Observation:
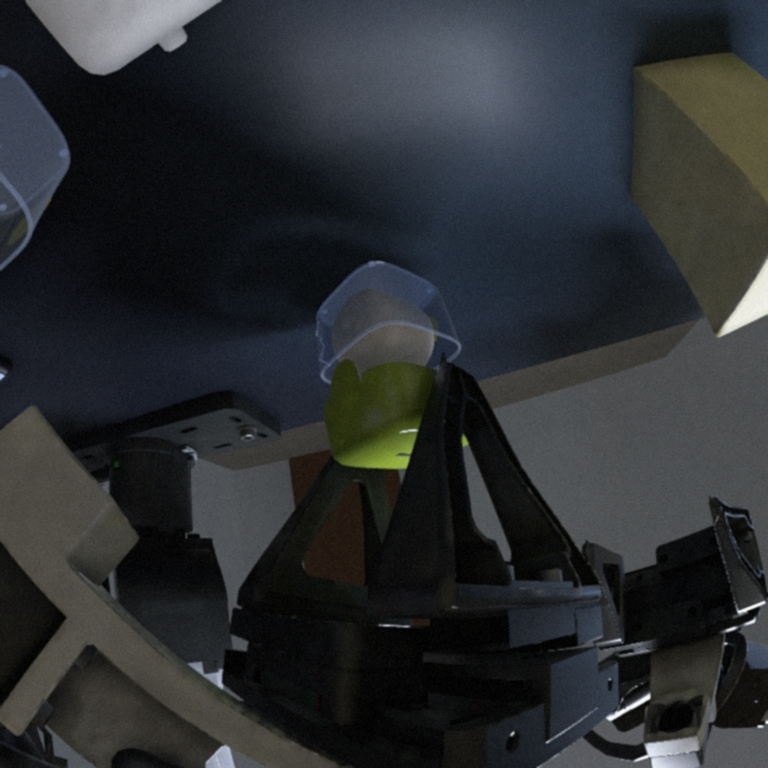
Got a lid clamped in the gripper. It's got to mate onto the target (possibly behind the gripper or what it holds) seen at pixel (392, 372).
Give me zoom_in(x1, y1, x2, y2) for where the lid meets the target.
zoom_in(290, 310, 470, 490)
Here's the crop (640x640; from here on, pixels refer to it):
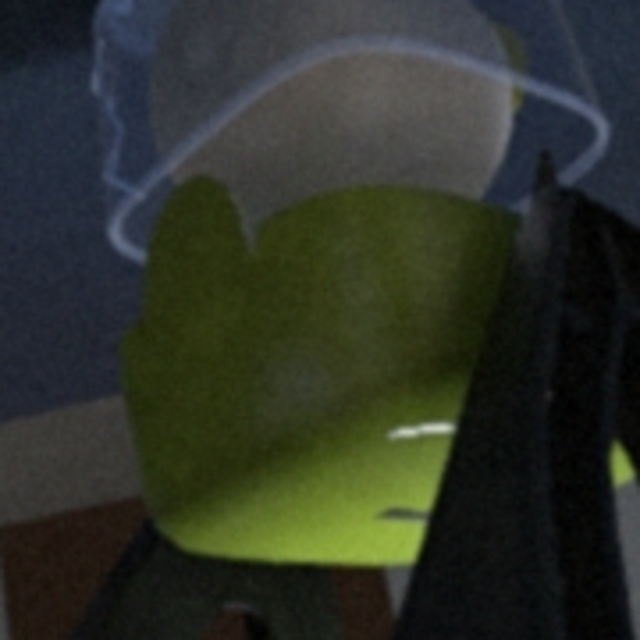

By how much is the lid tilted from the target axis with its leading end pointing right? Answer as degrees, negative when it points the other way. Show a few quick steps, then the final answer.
Leading end at [364, 230]
30 mm back along its center line: [418, 508]
If it were straight, that would be at [427, 508]
The difference has a component of 8.9 px left
At about 10.59 px/mm, that's 8.9 / 10.59 = 0.8 mm
Its back end leans asin(0.8 / 30) = 2° that way, so its leading end points right
Final answer: 2

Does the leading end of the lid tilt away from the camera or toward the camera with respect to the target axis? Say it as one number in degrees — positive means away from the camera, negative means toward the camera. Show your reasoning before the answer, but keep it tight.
If it were straight, the lid would be seen about 64° from end-on
It's seen about 62° from end-on
Its back end leans 64 - 62 = 2° toward the camera, so its leading end points away from the camera
Final answer: 2

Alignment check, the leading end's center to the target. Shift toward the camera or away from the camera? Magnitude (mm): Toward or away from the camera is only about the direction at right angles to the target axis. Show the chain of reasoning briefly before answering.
Leading end at [364, 230], target at [362, 222]
Gap along the axis ≈ 2.8 mm
Pushed straight on, it lands at [358, 206]
Its miss has a component of 16.4 px toward the camera
Scale that way ≈ 4.25 px/mm
Offset = 16.4 / 4.25 = 3.9 mm
Final answer: Away, 3.9 mm

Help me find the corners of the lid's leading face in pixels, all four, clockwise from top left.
[154, 206], [205, 161], [541, 251], [487, 284]

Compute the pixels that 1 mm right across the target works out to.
9.4

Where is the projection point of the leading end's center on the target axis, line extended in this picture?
[368, 245]

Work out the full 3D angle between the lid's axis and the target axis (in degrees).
2°
